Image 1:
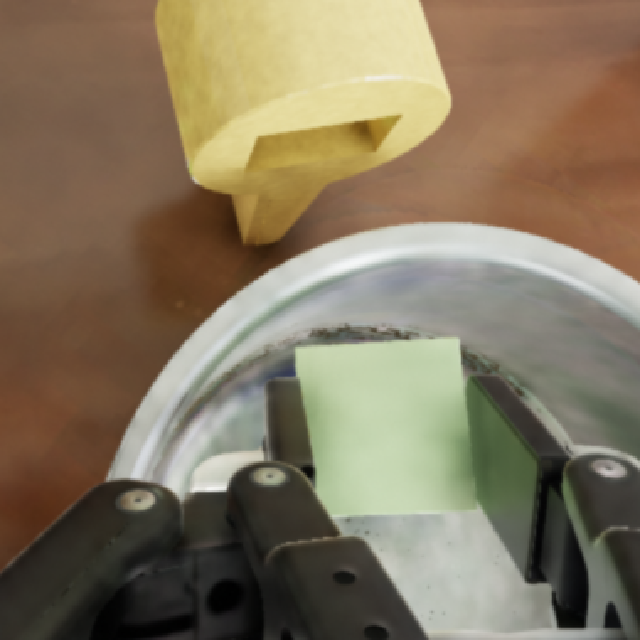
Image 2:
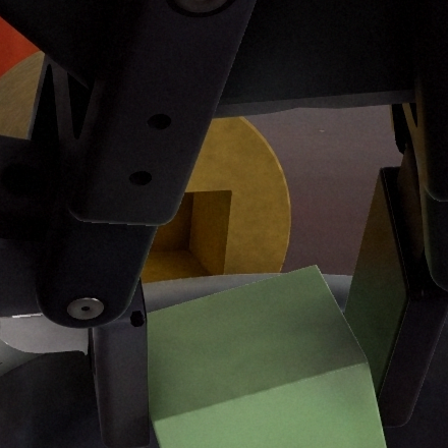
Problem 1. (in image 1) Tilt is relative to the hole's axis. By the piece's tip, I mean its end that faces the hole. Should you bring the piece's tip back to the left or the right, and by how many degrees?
The left, 11°
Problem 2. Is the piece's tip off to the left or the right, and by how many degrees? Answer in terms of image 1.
The right, 11°
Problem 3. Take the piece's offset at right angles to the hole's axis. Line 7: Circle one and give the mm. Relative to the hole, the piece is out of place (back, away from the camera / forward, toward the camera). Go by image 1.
Forward, toward the camera, 3 mm
